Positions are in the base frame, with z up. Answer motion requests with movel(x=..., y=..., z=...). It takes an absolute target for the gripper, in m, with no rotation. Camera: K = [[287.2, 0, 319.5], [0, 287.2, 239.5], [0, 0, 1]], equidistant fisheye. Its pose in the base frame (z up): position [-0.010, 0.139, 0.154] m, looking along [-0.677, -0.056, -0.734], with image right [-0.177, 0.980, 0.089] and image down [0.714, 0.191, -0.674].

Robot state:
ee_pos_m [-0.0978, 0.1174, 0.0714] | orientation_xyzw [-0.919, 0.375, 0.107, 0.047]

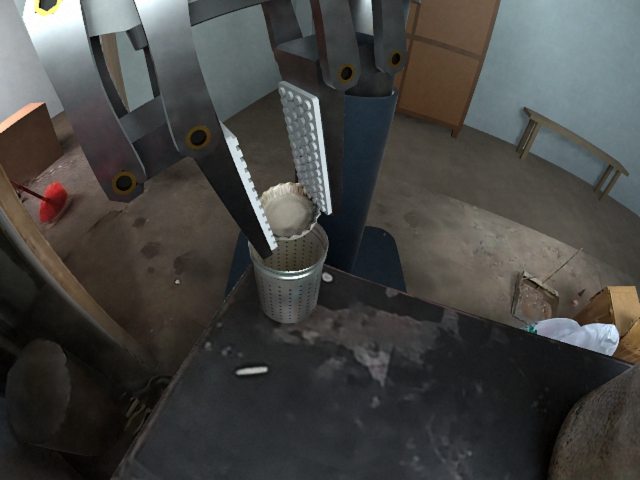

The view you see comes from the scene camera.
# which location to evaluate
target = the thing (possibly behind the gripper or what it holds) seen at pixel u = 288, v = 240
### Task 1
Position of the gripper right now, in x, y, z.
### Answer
[-0.0978, 0.1174, 0.0714]
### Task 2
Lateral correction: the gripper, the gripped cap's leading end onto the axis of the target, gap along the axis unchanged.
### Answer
movel(x=-0.0978, y=0.1173, z=0.0714)
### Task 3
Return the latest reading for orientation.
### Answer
[-0.919, 0.375, 0.107, 0.047]
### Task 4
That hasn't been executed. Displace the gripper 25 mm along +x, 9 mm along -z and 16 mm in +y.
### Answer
movel(x=-0.0728, y=0.1334, z=0.0624)
